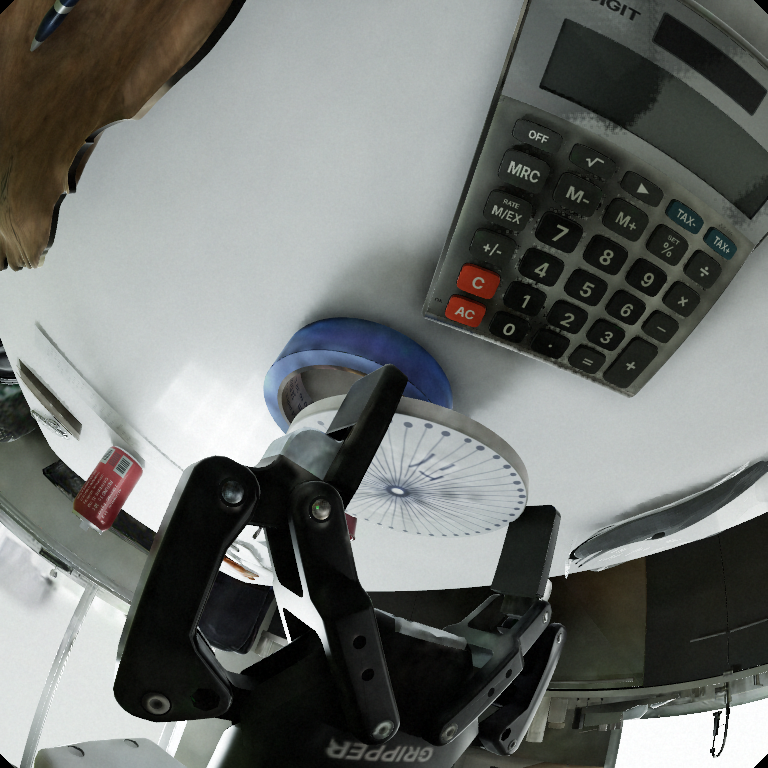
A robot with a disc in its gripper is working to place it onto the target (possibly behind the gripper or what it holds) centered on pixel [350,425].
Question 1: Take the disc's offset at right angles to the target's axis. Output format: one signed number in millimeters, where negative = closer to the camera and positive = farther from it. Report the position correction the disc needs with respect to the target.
18
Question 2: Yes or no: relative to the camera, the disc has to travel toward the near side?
No
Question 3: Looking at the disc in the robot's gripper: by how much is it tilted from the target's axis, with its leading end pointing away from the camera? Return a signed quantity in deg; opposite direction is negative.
-2
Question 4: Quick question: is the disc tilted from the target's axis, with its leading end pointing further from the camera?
no
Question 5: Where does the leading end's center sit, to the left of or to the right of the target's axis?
right
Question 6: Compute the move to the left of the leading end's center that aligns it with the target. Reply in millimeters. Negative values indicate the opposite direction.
31
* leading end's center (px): [404, 474]
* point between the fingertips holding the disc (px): [485, 426]
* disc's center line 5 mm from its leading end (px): [401, 484]
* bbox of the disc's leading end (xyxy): [291, 390, 528, 524]
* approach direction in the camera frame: [0.26, -0.69, 0.68]
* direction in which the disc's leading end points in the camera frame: [0.27, -0.71, 0.65]
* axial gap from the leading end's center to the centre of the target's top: 27 mm
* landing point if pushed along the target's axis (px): [418, 425]
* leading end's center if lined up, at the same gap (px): [331, 469]
